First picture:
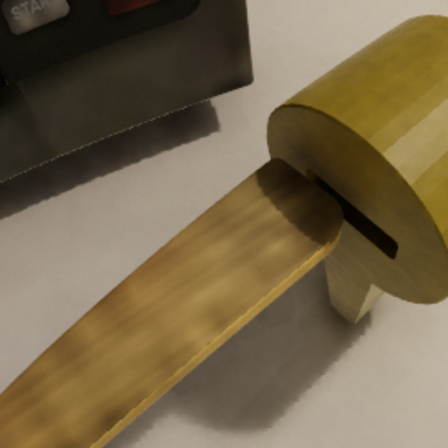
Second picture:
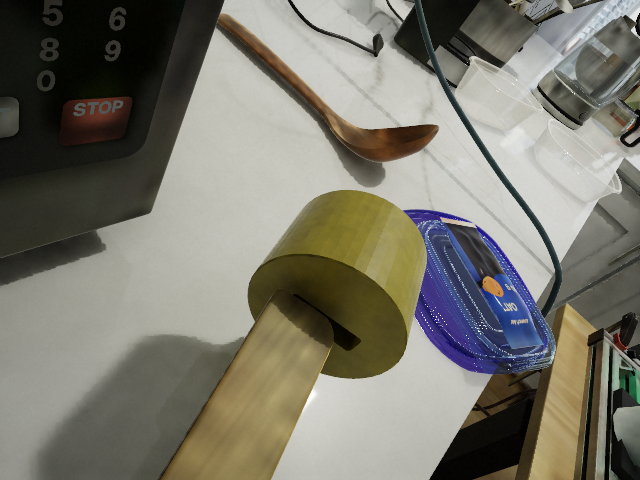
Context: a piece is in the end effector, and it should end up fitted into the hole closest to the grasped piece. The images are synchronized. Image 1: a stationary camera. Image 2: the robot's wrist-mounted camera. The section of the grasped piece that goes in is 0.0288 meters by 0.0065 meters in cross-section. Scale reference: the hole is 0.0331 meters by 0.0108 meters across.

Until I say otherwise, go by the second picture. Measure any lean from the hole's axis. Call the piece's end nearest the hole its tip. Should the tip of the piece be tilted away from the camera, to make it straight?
No
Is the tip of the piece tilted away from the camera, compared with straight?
Yes
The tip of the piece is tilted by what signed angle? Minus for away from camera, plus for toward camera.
-3°
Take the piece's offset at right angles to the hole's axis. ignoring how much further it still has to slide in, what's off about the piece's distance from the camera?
it's too close
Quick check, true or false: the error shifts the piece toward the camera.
True
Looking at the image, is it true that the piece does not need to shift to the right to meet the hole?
No
